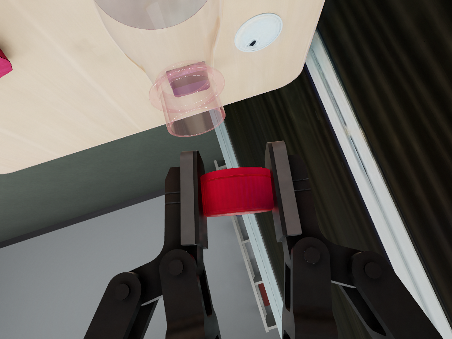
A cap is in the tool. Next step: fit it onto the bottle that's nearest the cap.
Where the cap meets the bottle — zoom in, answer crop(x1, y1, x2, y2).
crop(130, 90, 320, 280)
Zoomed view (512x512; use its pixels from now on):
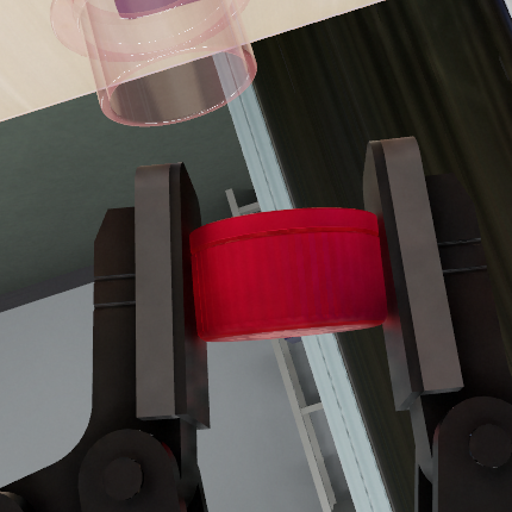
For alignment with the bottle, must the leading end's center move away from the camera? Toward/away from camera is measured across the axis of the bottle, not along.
no
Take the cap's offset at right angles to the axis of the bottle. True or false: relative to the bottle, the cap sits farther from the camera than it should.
True
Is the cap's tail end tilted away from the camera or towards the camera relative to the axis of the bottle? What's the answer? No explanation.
away
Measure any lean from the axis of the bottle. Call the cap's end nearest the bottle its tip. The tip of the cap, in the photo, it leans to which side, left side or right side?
right
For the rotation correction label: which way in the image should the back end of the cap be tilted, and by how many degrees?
Right, 12°
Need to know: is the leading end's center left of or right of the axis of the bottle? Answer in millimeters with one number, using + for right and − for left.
9
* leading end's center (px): x=283, y=228
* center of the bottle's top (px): x=180, y=90
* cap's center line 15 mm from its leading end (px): x=292, y=325
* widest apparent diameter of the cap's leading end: 189 px
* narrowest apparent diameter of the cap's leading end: 35 px
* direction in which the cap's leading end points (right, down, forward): [-0.09, -0.98, 0.20]
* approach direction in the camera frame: [-0.29, -0.92, 0.25]
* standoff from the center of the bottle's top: 24 mm
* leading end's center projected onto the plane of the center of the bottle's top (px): x=239, y=91
